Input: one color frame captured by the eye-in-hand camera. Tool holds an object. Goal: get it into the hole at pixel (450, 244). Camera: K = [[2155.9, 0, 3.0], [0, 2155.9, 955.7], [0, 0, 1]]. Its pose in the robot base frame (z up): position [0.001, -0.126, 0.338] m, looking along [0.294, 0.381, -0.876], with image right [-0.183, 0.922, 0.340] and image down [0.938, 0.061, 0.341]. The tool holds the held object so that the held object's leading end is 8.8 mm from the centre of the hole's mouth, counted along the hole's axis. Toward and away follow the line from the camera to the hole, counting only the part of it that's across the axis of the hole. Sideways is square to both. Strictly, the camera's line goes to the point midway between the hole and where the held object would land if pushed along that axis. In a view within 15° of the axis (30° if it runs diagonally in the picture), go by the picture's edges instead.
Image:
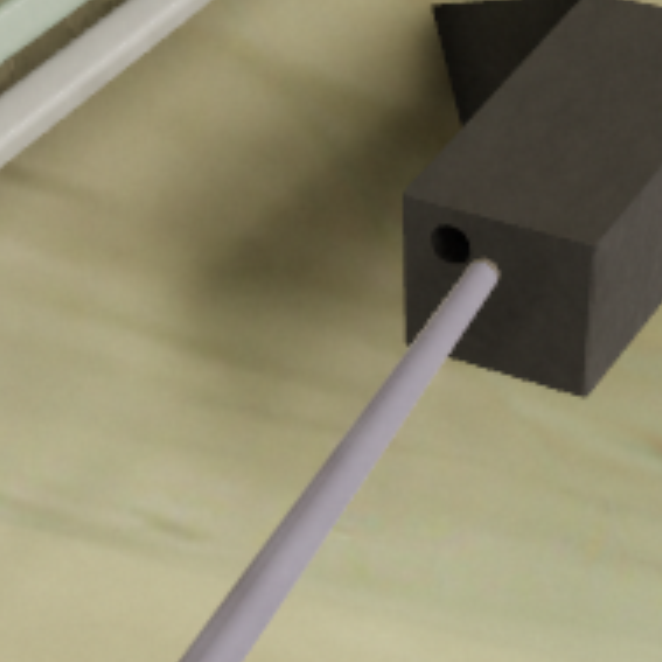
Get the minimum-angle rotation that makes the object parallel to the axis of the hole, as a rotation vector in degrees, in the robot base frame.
[5, 4, -1]
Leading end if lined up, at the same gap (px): (417, 281)
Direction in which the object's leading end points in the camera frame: [0.50, -0.72, 0.48]

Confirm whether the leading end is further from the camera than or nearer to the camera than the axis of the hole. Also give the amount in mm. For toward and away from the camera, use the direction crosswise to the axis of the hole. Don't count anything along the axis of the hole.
Nearer, 9.5 mm

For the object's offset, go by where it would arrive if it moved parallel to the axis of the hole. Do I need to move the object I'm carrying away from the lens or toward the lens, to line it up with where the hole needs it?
I need to move it away from the lens.
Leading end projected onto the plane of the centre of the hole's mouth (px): (518, 232)
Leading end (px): (485, 270)
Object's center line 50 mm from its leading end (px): (319, 506)

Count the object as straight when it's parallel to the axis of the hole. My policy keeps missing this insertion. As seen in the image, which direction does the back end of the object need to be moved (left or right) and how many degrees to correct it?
Left, 4 degrees

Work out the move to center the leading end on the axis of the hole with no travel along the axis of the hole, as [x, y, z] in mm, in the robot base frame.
[2.7, -3.6, -10.2]
